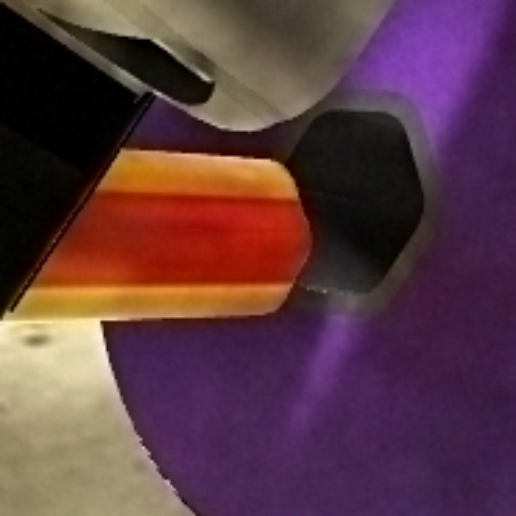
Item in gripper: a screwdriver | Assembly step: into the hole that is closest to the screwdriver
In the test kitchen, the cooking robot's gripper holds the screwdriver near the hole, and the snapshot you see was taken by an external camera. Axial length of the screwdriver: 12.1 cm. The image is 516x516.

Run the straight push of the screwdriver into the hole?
No. Swing the screwdriver's rear end 7° toward the top of the picture, pivoting on its leading end. Shift the screwdriver 3.6 mm toward the top of the picture and 4.1 mm toward the viewer. Then slide it straight in.
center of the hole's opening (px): (344, 201)
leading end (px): (260, 235)
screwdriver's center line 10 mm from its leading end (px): (155, 234)
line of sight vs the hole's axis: 41°
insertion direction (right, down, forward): [0.64, 0.07, 0.76]
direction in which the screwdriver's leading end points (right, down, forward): [0.68, -0.05, 0.73]
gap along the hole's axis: 3.5 mm
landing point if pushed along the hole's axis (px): (292, 241)
